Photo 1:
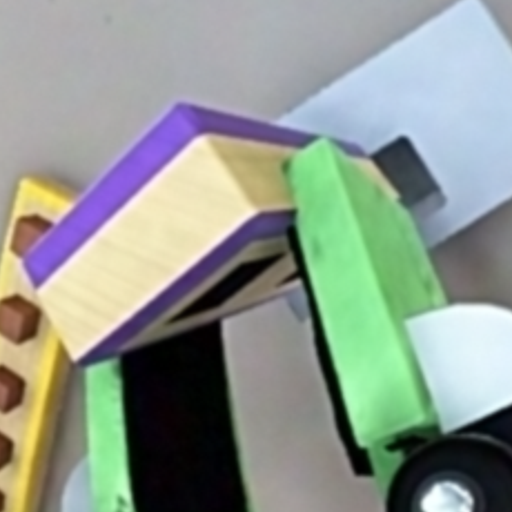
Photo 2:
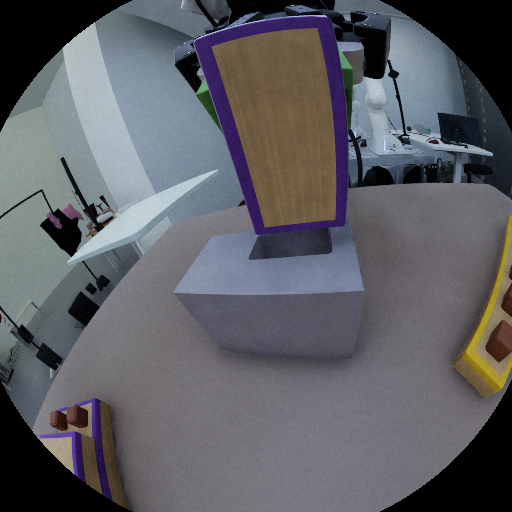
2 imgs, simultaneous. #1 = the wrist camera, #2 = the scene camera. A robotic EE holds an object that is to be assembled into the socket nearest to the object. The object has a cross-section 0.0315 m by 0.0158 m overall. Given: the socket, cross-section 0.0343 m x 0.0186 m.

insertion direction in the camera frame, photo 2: [0.30, 0.77, 0.56]
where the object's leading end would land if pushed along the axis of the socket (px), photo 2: (304, 245)
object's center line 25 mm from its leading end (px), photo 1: (269, 228)
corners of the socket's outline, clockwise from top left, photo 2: (258, 235), (330, 227), (332, 253), (247, 260)
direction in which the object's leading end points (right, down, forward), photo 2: [0.23, 0.66, 0.72]
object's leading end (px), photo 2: (299, 218)
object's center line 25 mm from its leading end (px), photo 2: (290, 153)
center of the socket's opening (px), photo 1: (361, 208)
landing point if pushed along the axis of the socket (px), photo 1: (331, 212)
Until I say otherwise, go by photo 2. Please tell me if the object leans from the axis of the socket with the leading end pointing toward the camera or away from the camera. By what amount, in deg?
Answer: 11 degrees away
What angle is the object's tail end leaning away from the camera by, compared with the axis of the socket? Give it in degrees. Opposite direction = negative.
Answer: -11
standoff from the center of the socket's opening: 13 mm
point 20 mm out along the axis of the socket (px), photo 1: (352, 222)
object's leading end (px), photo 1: (322, 220)
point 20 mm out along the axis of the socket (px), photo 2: (279, 199)
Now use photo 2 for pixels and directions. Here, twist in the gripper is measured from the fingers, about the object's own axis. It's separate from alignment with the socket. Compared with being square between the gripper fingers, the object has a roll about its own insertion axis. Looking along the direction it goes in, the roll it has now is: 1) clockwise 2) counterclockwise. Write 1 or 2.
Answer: 2
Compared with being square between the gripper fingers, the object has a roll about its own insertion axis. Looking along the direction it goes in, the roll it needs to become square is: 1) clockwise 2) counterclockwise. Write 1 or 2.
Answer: 1
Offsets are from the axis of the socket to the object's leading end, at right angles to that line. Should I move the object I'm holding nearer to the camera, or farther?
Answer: I should move it farther.
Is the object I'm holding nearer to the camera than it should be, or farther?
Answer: It's nearer than it should be.
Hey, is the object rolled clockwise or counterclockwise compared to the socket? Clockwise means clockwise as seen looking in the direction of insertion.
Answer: counterclockwise
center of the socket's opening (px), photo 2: (290, 243)
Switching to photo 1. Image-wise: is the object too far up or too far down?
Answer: Too far down
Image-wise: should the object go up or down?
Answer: Up
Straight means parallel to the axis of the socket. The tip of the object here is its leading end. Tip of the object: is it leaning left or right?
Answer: Right.
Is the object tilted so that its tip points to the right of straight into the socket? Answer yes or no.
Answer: yes
